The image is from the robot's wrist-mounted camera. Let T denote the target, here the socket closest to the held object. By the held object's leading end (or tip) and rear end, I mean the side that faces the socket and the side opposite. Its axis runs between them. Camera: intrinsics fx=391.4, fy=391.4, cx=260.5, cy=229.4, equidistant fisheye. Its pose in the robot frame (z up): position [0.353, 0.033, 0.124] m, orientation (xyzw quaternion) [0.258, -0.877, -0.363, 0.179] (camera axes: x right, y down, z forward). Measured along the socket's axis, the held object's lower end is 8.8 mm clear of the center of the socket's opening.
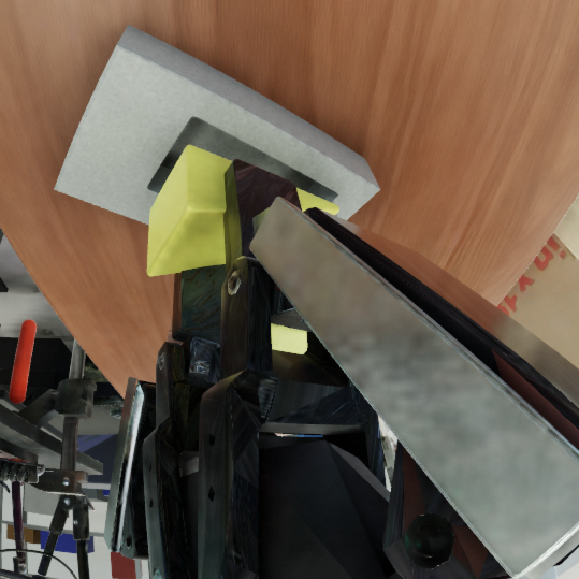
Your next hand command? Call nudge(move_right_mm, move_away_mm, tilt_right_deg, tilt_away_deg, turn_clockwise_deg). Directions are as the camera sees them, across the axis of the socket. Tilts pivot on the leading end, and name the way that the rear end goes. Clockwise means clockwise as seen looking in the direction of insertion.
nudge(0.5, 0.7, -2, -2, 3)
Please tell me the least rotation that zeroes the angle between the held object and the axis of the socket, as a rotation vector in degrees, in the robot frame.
[0, 2, 0]
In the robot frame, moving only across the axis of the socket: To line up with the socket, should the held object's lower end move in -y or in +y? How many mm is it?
+y, 0.3 mm
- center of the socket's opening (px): (247, 189)
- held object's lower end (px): (248, 205)
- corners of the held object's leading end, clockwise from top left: (187, 141), (340, 202), (292, 251), (148, 209)
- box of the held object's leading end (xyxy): [148, 141, 340, 251]
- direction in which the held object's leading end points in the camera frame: [-0.16, -0.75, 0.65]
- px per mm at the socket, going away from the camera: 2.1
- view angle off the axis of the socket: 42 degrees
